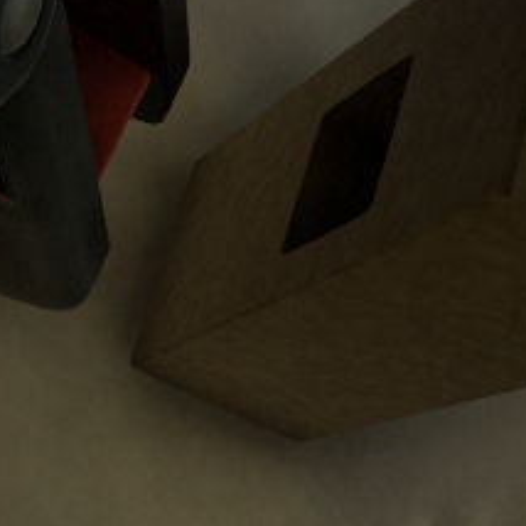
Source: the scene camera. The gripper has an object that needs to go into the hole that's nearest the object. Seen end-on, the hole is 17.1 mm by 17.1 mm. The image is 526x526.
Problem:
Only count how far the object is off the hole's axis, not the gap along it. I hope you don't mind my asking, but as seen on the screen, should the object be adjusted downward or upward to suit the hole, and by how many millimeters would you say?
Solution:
Upward, 11 mm

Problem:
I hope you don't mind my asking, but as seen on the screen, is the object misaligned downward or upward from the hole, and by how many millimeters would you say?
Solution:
Downward, 11 mm

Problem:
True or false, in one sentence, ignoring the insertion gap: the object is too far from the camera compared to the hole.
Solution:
False, it is not too far from the camera.

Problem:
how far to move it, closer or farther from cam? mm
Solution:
farther, 5 mm

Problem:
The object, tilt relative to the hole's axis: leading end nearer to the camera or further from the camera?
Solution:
Nearer

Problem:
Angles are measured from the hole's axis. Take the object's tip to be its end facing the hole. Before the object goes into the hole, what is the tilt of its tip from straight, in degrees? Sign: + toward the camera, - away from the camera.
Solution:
+2°

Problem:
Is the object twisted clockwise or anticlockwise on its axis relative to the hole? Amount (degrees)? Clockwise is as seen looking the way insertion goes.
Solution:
Clockwise, 11 degrees

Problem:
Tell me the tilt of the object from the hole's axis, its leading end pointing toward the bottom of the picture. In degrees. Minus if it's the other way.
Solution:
3

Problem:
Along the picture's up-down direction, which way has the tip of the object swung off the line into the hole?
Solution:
Downward

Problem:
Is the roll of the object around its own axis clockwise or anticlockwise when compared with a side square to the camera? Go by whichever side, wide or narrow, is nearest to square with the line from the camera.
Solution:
Anticlockwise

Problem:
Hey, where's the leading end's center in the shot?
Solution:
(94, 160)

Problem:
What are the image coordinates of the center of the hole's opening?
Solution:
(345, 157)

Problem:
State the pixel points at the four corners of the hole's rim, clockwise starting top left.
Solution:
(323, 112), (417, 49), (370, 211), (278, 258)

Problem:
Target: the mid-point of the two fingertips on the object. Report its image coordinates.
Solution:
(27, 152)

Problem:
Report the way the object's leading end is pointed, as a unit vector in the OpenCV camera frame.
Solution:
[0.84, 0.46, 0.30]

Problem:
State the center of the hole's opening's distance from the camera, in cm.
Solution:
12.8 cm

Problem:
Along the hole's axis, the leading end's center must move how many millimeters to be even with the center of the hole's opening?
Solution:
23 mm

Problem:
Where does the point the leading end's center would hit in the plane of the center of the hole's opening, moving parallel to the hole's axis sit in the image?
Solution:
(309, 267)

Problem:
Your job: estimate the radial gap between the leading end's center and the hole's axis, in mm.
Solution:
12 mm
